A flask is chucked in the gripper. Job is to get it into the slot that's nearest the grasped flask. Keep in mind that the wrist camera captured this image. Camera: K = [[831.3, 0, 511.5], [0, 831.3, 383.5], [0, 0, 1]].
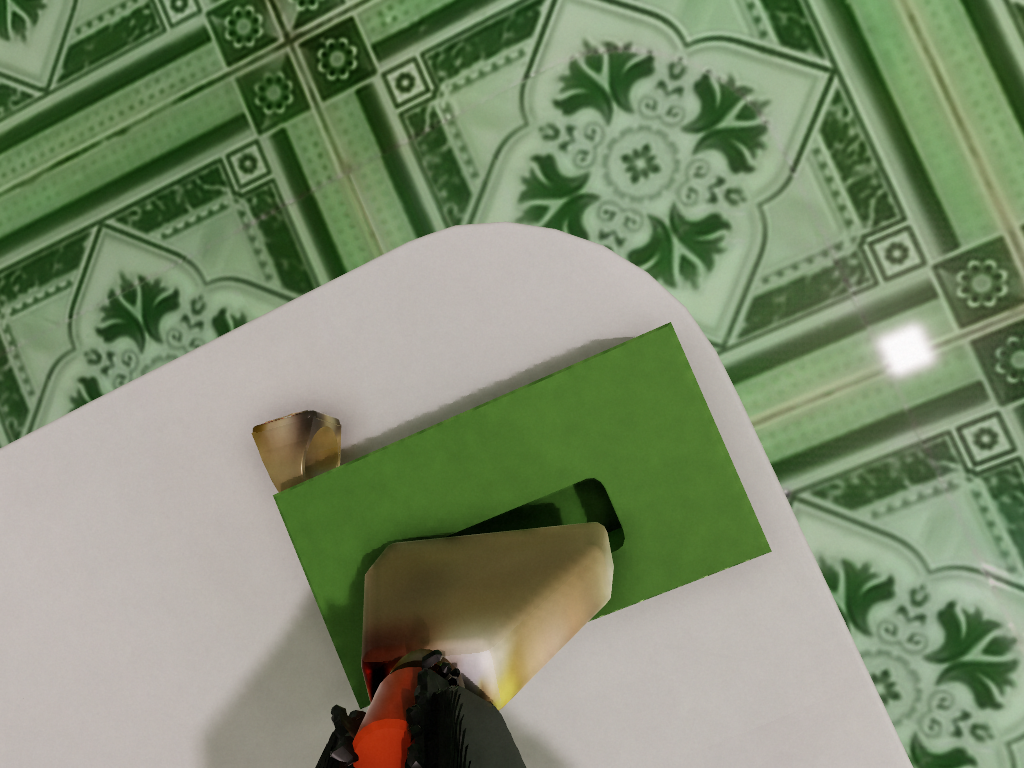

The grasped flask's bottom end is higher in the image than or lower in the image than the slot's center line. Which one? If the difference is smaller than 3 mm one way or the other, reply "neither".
neither
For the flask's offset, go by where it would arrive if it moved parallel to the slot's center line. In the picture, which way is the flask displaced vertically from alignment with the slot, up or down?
Up
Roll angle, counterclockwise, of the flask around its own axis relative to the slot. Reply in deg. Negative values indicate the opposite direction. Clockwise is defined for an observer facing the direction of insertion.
-14
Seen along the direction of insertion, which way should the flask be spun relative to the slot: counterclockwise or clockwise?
It should be spun counterclockwise.
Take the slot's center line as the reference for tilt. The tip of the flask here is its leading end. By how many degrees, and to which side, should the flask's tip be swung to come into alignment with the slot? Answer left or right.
3 degrees, left
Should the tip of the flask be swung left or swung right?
It should be swung left.
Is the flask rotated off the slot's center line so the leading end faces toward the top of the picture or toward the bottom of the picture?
up
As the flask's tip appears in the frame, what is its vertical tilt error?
Tip tilted up
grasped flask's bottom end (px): (498, 555)
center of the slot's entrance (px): (500, 555)
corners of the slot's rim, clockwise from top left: (376, 565), (598, 473), (630, 545), (405, 634)
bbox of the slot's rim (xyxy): [376, 473, 630, 634]
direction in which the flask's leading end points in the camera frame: [0.22, -0.22, 0.95]
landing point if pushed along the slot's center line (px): (501, 552)
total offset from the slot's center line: 1 mm
